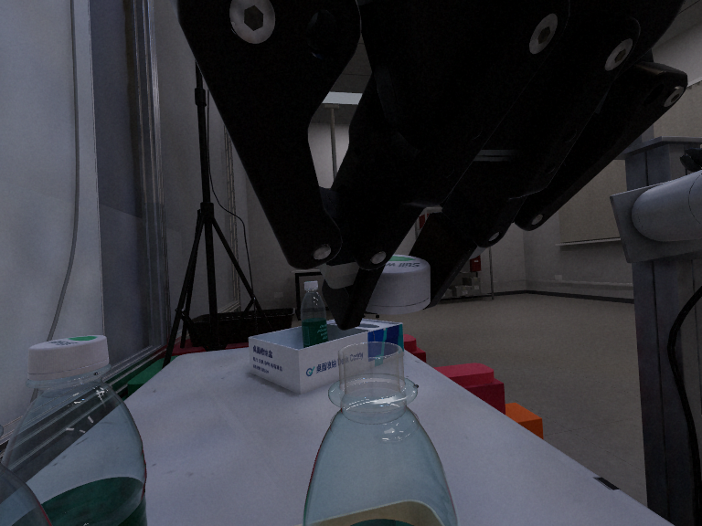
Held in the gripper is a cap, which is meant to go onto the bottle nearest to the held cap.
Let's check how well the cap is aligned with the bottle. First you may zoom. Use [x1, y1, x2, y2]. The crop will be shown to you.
[300, 210, 470, 380]
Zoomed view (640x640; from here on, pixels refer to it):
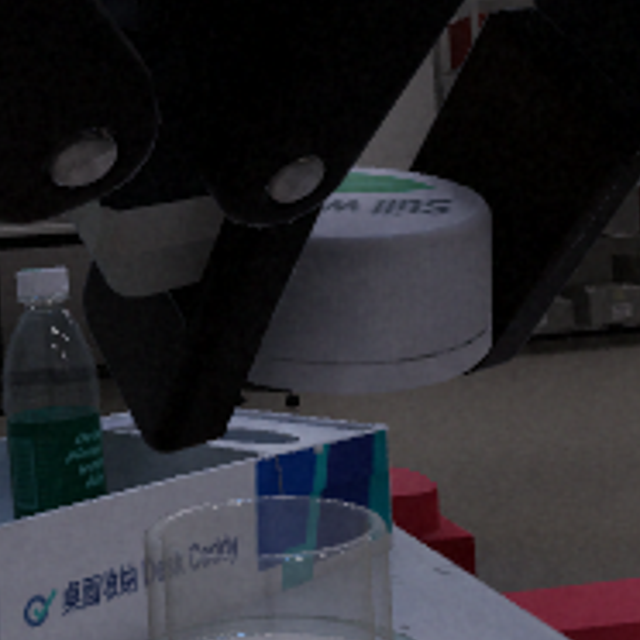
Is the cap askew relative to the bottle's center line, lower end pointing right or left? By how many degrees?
3 degrees left
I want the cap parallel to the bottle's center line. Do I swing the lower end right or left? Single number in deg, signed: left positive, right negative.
-3
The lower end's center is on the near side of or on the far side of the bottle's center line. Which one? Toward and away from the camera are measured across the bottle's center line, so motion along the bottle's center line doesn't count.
far side
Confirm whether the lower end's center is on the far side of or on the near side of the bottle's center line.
far side
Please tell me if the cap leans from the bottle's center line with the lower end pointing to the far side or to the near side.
far side
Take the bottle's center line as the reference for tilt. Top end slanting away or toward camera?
toward
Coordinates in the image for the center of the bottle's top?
[264, 524]
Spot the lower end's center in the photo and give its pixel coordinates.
[335, 334]
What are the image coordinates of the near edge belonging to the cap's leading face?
[342, 395]
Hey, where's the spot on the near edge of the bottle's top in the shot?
[261, 559]
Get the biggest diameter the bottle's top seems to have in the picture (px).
245
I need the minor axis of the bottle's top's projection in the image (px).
64
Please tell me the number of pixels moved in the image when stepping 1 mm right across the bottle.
9.6
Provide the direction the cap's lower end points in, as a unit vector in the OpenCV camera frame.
[0.02, 0.97, 0.25]
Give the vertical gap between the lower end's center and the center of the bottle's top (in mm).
18.8
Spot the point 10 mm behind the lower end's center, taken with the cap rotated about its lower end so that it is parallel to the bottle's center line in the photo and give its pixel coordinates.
[330, 242]
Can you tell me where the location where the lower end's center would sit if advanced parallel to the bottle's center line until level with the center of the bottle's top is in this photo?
[346, 507]
